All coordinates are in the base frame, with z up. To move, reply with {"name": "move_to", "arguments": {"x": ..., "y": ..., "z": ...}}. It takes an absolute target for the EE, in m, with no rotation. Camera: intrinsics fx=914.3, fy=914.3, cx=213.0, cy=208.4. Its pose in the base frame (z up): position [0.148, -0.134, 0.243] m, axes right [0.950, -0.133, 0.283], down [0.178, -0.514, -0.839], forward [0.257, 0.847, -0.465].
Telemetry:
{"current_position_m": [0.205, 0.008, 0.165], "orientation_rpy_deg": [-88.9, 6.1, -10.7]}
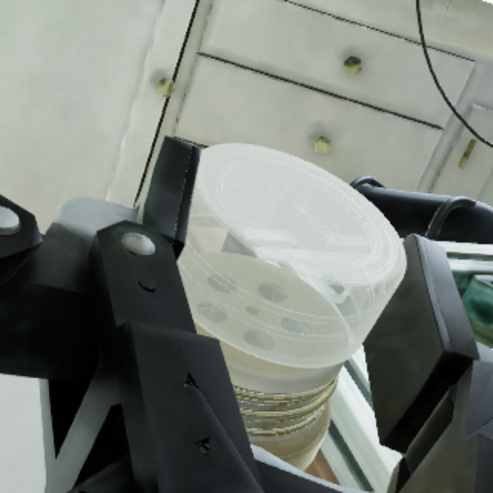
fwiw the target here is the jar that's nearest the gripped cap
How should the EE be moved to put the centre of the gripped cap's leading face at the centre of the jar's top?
{"name": "move_to", "arguments": {"x": 0.205, "y": 0.006, "z": 0.160}}
